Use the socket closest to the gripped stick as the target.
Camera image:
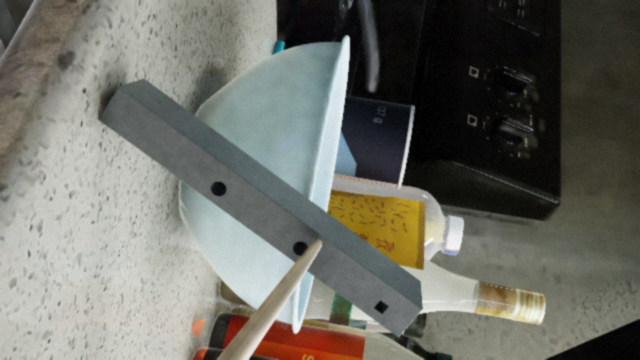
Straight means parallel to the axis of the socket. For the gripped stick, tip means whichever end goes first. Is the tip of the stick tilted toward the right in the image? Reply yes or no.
yes
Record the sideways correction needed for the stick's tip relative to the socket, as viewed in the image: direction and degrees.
Left, 6°
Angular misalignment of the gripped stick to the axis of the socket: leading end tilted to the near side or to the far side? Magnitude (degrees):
far side, 1 degree
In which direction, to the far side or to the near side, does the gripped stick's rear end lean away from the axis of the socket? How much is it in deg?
near side, 1 degree
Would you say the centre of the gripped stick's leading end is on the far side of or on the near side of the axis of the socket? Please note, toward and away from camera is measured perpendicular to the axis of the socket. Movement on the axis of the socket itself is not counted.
near side
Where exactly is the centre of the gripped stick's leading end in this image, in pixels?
(318,242)
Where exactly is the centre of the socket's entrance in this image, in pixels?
(300,248)
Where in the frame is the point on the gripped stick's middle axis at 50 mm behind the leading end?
(287,285)
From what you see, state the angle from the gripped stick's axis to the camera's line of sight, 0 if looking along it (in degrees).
20 degrees
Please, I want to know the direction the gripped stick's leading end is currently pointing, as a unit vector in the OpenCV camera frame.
[0.20, -0.20, 0.96]
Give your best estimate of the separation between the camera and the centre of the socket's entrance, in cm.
28.5 cm
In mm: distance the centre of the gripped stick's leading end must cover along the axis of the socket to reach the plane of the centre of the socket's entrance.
2 mm
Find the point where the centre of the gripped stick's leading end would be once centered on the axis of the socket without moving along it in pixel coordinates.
(300,250)
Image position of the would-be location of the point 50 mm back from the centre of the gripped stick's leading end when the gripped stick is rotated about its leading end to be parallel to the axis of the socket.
(302,293)
